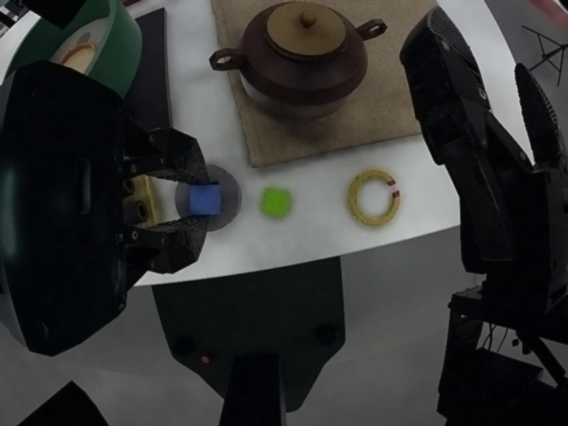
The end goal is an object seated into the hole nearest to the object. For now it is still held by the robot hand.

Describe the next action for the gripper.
Twist the object 6° counterclockwise, as seen from its rear end. Shift the object 1.5 mm up in the image and 3.6 mm farther from the camera. Then slide it straight in.
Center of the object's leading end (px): [207, 199]
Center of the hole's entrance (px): [205, 198]
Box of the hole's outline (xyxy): [190, 181, 221, 214]
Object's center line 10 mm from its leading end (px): [204, 199]
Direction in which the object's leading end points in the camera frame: [-0.05, -0.06, 1.00]
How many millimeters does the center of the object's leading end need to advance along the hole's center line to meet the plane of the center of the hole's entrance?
Can't tell exactly at this size: probably 0 to 21 mm. A closer look would settle it.
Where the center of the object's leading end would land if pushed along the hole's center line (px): [209, 199]
